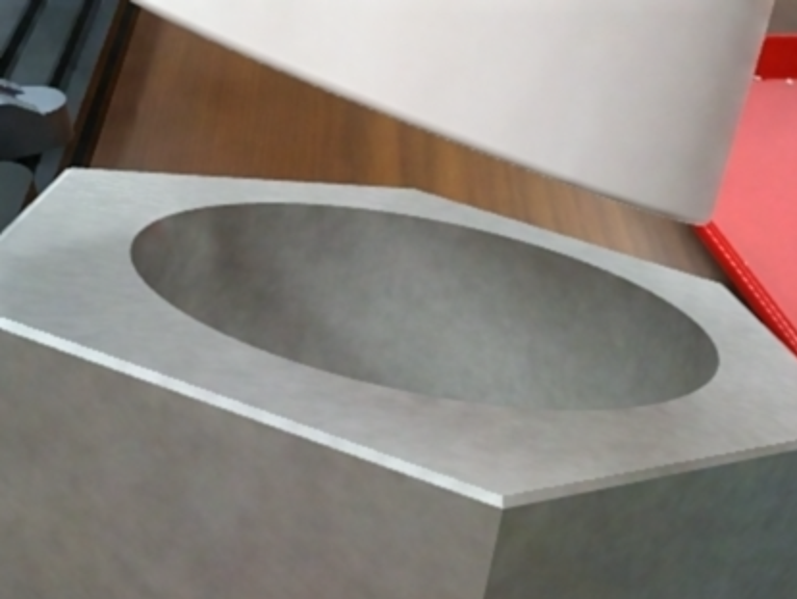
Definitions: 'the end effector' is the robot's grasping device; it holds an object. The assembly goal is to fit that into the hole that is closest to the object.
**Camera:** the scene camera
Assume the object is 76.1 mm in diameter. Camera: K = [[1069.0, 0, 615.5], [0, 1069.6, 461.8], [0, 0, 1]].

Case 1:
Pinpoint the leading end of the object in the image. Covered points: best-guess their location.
(431, 111)

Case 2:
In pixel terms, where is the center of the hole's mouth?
(443, 288)

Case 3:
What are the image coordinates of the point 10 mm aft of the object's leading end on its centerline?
(457, 32)

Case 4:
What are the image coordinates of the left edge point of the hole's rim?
(141, 228)

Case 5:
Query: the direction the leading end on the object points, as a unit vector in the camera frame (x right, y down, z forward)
[-0.37, 0.88, 0.28]

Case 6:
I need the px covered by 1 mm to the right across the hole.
7.3

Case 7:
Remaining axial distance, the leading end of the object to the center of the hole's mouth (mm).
23.6 mm

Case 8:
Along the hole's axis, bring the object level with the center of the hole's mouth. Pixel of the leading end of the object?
(402, 288)

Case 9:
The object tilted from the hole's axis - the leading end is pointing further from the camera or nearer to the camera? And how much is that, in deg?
5° nearer

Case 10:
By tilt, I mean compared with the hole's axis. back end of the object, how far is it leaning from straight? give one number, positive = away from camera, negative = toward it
+5°

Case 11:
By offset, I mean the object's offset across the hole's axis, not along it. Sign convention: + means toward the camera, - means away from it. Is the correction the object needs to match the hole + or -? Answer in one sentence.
The correction is -.

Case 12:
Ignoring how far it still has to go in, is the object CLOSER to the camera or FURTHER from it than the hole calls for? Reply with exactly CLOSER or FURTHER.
CLOSER

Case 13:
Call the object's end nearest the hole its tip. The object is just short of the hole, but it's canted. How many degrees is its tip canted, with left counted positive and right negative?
+9°

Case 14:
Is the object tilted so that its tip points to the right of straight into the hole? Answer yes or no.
no
